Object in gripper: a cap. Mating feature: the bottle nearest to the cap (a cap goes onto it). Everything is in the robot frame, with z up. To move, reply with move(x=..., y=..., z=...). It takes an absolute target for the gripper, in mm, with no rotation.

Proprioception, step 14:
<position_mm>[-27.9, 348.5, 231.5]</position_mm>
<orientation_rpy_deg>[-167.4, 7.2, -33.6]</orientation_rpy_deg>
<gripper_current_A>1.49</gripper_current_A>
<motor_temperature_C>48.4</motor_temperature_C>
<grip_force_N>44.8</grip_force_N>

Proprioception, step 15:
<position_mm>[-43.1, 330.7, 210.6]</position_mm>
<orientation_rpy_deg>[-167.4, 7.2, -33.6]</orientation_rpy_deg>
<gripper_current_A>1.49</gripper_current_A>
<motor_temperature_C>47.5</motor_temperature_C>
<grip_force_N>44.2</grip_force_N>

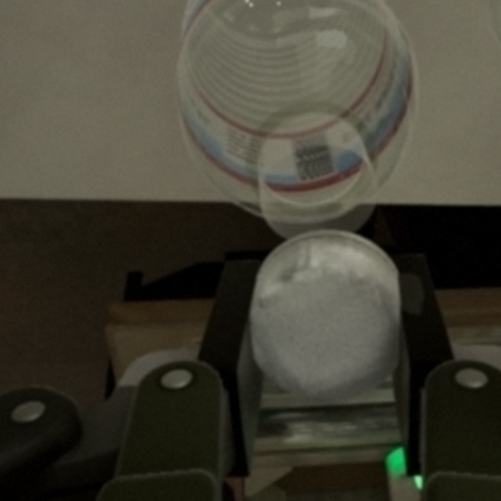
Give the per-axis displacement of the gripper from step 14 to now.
[-15.2, -17.8, -20.9]
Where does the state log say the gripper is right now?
[-43.1, 330.7, 210.6]
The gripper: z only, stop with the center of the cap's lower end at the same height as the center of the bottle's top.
move(x=-43.1, y=330.7, z=176.0)
